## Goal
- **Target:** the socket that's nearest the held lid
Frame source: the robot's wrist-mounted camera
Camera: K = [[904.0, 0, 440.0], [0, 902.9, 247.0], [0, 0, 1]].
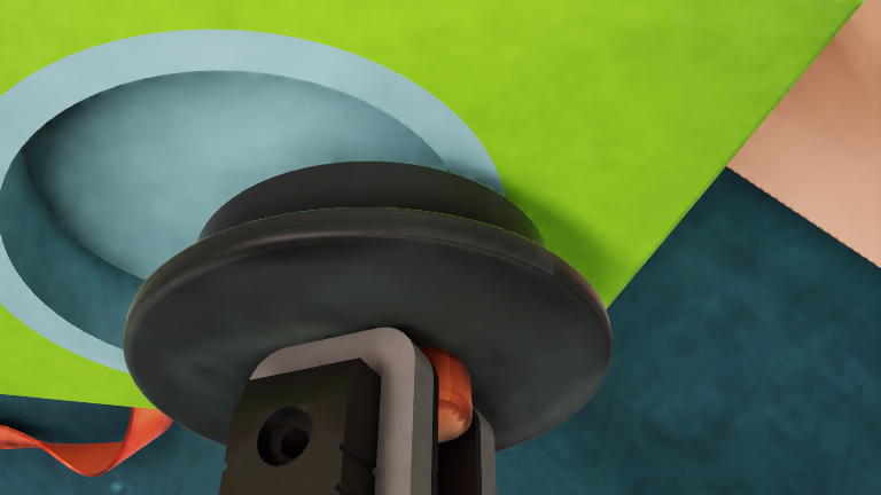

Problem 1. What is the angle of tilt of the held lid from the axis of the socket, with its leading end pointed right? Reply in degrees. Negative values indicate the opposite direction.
3
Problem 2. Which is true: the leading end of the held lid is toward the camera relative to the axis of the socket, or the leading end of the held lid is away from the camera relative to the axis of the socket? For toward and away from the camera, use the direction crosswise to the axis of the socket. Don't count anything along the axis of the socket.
Away
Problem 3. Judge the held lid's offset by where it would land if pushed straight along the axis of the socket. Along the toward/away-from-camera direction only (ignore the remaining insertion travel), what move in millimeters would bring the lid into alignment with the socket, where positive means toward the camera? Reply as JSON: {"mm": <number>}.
{"mm": 0.6}
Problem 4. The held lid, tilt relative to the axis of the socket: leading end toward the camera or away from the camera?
Toward
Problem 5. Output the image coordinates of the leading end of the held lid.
(373, 275)
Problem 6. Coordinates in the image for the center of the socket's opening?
(244, 249)
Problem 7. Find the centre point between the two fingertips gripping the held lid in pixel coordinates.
(375, 440)
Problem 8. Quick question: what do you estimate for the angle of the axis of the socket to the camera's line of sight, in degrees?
50 deg
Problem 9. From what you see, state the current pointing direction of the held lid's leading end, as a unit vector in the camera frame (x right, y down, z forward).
[-0.03, -0.81, 0.59]
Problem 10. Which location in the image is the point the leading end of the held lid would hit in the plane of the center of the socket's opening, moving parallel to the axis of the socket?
(372, 251)
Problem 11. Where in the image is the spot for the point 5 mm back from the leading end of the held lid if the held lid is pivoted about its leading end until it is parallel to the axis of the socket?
(375, 304)
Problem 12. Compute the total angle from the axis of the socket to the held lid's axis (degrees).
5 deg
